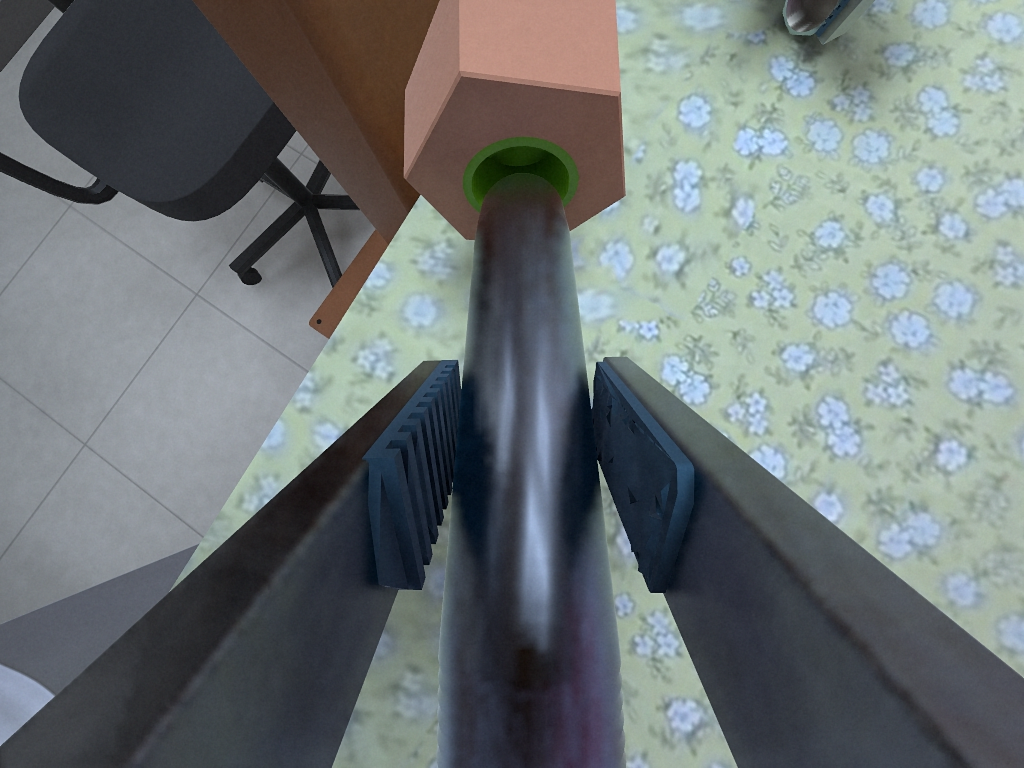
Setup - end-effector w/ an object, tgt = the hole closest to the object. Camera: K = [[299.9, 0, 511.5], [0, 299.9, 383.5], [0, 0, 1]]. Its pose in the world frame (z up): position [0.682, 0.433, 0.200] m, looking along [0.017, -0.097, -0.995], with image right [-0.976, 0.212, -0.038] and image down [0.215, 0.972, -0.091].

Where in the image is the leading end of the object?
(521, 213)
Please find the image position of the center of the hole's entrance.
(520, 188)
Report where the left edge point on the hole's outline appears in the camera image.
(472, 191)
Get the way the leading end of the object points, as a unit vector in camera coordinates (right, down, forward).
[0.00, -0.90, 0.44]
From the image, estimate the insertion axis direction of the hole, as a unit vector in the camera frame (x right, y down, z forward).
[-0.02, -1.00, 0.09]
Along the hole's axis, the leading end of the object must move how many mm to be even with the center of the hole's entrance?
11.3 mm
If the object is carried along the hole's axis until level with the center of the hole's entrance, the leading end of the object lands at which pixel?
(521, 184)
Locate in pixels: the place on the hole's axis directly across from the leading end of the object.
(521, 217)
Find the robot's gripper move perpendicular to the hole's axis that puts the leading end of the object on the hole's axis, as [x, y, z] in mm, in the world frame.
[0.3, -0.1, -1.9]
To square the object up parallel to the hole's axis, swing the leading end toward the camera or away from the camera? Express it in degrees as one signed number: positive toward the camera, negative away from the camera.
21
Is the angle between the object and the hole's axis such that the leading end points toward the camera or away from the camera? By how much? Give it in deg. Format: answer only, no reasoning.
Away, 21°
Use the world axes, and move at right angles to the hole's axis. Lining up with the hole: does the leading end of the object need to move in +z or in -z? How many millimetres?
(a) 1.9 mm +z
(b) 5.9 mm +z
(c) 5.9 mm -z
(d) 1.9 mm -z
d
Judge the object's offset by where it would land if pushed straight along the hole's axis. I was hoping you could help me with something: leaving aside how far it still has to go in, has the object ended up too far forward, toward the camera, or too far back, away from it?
forward
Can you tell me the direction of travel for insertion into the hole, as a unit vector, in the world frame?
[-0.19, -0.98, 0.00]
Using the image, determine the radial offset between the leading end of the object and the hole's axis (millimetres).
1.9 mm
